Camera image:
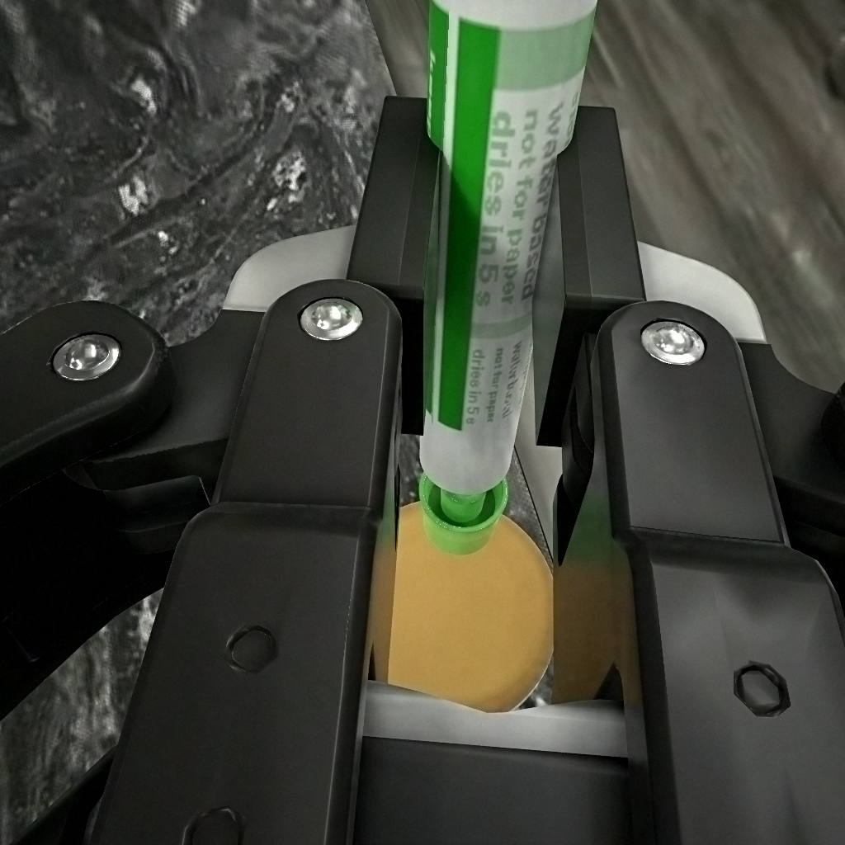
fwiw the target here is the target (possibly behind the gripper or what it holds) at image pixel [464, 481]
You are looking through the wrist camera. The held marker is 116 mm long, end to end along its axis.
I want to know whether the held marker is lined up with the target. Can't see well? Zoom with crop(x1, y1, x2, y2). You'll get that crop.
crop(330, 290, 580, 540)
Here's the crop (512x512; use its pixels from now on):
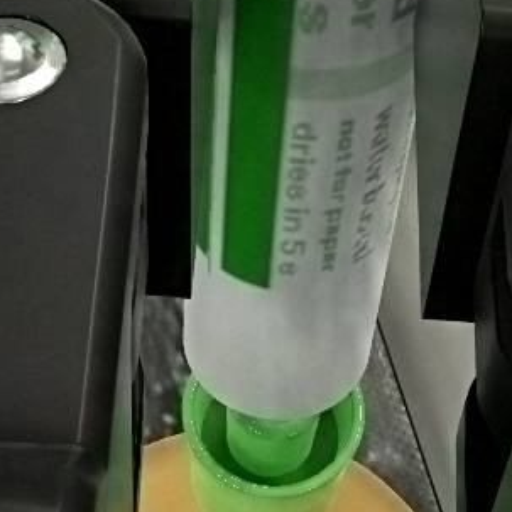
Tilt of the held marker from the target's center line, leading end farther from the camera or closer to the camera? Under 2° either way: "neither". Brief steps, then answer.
If it were straight, the held marker would be seen about 21° from end-on
It's seen about 36° from end-on
Its tail end leans 36 - 21 = 15° farther from the camera, so its leading end points closer to the camera
So: closer
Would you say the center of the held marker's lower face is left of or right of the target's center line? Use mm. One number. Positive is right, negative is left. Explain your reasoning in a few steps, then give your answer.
Leading end at (276, 345), target at (275, 392)
Gap along the axis ≈ 13.1 mm
Pushed straight on, it lands at (270, 393)
Its miss has a component of 5.0 px left
Scale that way ≈ 10.11 px/mm
Offset = 5.0 / 10.11 = 0.5 mm
So: -0.5
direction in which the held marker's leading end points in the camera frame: [-0.02, 0.62, 0.78]
